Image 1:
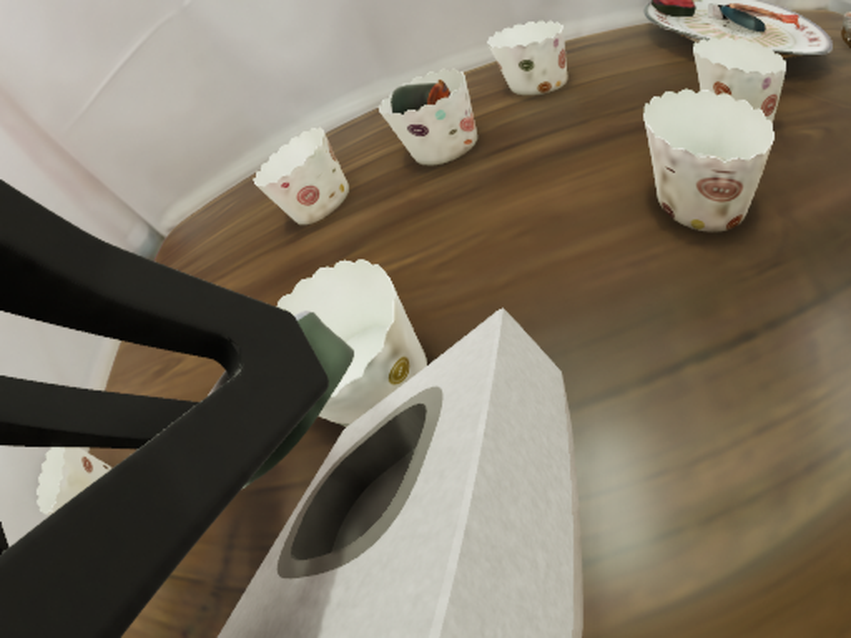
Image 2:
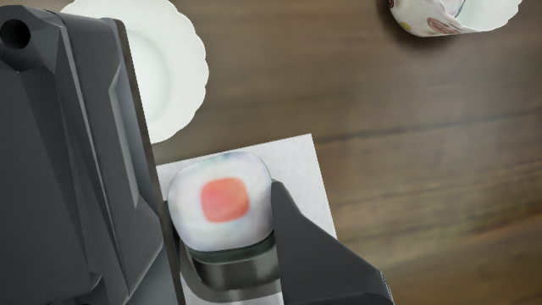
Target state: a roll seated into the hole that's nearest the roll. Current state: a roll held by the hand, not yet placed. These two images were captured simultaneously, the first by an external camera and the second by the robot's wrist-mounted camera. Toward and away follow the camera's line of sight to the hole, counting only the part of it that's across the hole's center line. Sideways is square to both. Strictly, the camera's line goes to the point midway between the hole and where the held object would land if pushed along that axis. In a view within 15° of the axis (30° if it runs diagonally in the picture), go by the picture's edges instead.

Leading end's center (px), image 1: (293, 423)
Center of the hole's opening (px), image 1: (356, 482)
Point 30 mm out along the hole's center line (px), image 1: (240, 377)
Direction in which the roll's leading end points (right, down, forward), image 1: [0.69, 0.69, 0.20]
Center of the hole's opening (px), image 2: (240, 237)
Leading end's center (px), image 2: (230, 215)
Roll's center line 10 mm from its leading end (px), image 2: (225, 203)
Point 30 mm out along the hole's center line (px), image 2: (225, 201)
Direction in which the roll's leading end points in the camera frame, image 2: [0.08, 0.47, 0.88]
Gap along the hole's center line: 16.7 mm
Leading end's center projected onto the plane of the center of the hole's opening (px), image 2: (238, 234)
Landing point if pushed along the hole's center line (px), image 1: (356, 478)
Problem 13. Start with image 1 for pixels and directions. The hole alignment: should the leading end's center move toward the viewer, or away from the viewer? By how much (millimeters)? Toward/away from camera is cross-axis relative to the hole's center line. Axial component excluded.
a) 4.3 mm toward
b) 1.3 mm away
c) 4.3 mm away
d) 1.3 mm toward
d
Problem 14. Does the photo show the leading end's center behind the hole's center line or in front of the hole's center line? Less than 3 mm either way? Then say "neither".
neither
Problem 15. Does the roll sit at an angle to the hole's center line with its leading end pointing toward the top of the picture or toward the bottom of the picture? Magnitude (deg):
1.1° up
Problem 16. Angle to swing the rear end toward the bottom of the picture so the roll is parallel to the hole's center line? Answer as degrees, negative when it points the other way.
-1.1
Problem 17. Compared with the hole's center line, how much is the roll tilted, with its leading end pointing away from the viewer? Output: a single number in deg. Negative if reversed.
3.0
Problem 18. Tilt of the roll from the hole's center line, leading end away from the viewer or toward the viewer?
Away
